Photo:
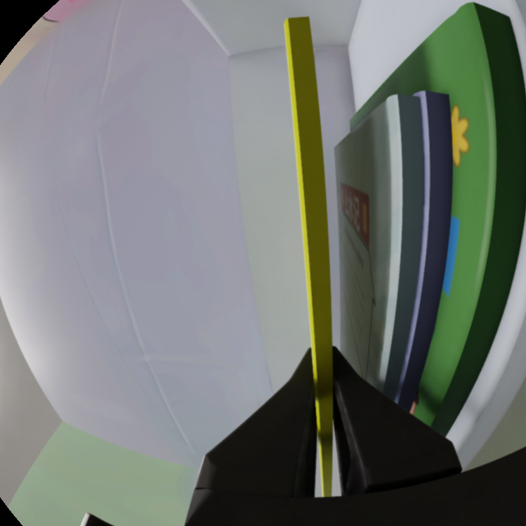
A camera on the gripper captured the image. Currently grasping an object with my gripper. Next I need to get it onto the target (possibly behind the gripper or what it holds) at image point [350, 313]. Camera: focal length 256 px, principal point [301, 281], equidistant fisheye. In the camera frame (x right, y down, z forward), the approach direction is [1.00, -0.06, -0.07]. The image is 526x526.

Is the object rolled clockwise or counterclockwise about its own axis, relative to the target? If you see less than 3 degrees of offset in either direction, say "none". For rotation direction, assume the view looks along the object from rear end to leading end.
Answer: none
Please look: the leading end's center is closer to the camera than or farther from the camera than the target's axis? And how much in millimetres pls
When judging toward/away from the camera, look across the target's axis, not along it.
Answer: Can't tell exactly from this view: probably between 4 mm farther and 24 mm farther. I'd look again from closer, or from another side.
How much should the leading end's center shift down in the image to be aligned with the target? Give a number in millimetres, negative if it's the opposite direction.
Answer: 10
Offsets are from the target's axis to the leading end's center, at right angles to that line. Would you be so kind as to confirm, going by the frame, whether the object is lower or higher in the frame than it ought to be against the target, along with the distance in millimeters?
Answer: Higher, 10 mm
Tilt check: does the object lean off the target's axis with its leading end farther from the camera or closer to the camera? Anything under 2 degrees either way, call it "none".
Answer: none
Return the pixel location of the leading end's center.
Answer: [323, 298]
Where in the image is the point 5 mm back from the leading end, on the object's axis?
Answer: [314, 299]
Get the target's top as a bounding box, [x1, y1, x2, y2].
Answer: [333, 92, 386, 494]
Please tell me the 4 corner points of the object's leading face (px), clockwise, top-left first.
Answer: [309, 16], [331, 500], [323, 354], [309, 128]
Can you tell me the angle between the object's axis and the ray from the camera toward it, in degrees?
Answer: 89 degrees
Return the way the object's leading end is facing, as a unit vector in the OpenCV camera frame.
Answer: [1.00, -0.06, -0.06]
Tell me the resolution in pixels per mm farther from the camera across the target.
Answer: 0.2
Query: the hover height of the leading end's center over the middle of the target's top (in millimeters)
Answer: 15 mm
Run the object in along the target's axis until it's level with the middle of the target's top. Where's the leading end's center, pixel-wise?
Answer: [348, 297]
